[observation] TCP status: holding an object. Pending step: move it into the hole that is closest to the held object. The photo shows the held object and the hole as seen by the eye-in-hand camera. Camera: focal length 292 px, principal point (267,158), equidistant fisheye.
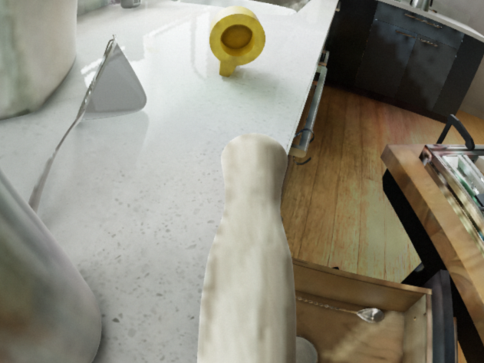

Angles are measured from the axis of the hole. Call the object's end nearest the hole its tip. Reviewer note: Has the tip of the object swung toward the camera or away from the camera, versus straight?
The tip has swung 3.0° toward the camera.
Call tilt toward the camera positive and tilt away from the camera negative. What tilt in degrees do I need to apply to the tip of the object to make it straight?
-3.0°
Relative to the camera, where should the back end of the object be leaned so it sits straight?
Toward the camera
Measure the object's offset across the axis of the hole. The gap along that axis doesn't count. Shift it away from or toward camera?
Away
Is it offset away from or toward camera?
Toward
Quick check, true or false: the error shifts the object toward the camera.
True
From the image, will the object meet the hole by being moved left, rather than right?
No
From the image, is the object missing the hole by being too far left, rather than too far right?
Yes
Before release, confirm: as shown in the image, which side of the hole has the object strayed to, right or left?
Left
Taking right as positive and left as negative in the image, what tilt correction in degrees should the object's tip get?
-10.0°
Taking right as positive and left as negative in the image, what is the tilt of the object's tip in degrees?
10.0°
